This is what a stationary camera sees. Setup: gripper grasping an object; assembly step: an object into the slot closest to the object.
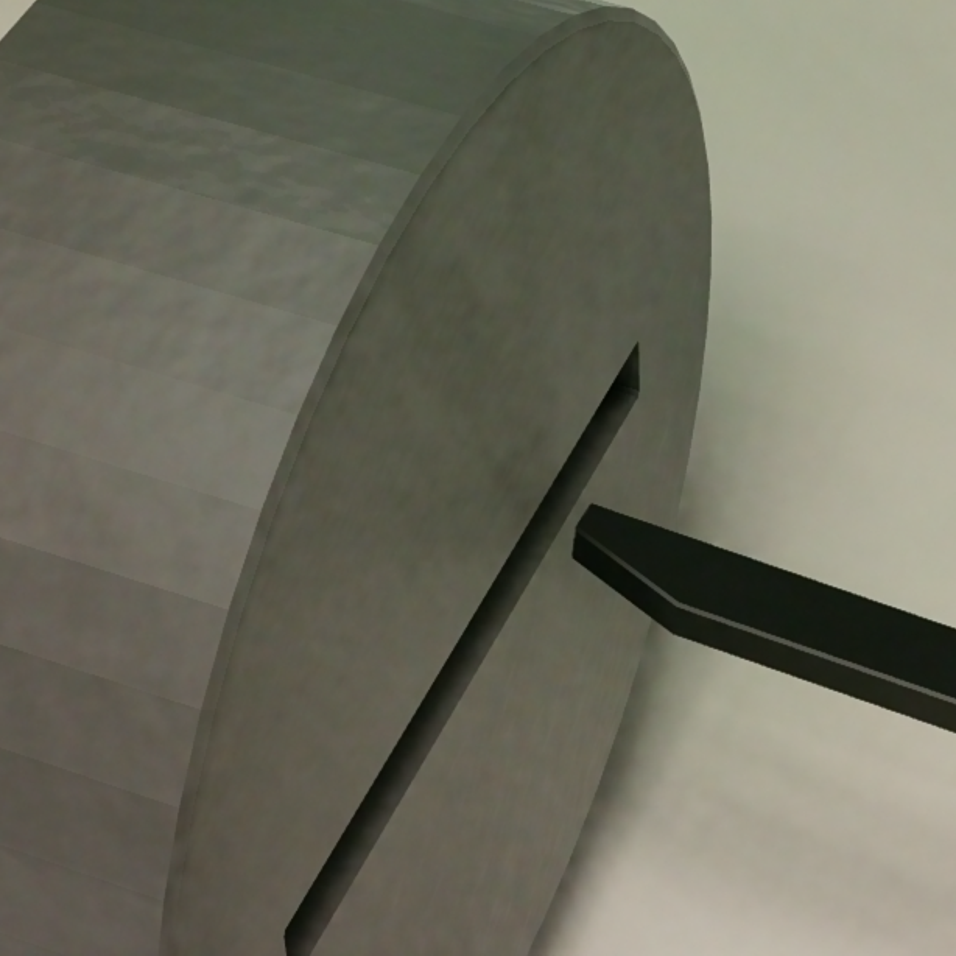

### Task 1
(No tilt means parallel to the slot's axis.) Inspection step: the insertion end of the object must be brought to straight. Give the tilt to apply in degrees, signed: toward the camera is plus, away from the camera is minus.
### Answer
-3°

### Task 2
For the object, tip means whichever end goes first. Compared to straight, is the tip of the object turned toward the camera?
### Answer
Yes

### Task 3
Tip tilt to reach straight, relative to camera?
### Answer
3° away from the camera.

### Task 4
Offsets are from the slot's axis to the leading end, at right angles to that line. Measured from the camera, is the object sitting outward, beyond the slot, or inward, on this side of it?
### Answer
Inward

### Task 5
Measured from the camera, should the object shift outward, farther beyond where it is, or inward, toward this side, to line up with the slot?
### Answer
Outward

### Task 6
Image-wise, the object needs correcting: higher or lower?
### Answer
Higher

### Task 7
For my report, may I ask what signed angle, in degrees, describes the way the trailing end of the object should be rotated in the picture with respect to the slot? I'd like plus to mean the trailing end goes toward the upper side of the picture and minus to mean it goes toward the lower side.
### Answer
+2°
